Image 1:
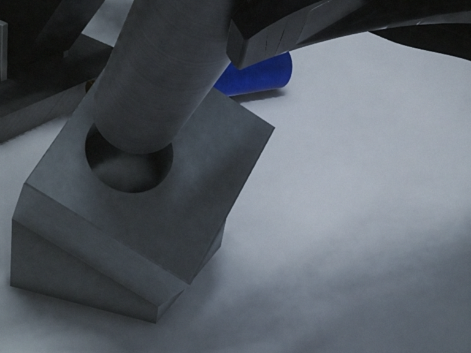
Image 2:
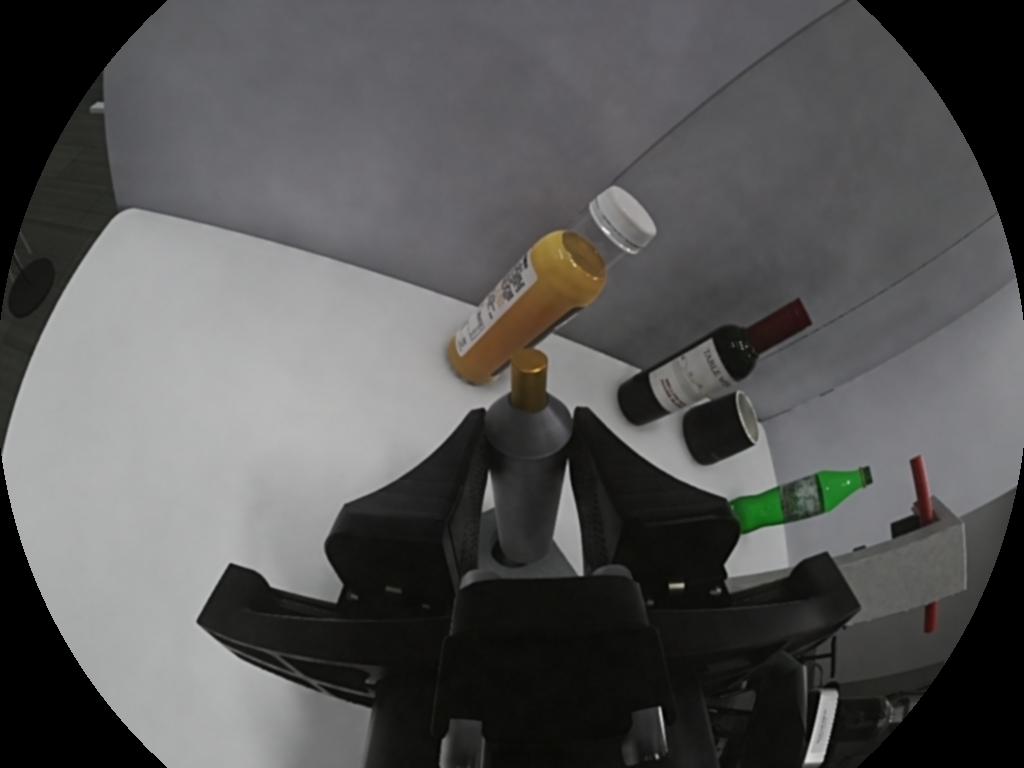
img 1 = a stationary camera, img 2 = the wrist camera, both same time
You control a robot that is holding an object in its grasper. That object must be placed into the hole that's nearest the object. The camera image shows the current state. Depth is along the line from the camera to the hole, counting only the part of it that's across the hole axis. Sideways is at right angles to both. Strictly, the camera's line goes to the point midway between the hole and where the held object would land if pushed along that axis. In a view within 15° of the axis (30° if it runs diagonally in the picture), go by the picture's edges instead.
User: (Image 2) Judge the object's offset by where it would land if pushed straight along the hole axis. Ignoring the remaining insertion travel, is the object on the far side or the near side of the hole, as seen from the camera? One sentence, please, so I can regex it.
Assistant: It is on the near side.

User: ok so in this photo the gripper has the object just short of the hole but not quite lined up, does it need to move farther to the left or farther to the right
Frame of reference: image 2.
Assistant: farther to the left

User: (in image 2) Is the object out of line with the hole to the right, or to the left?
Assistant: right
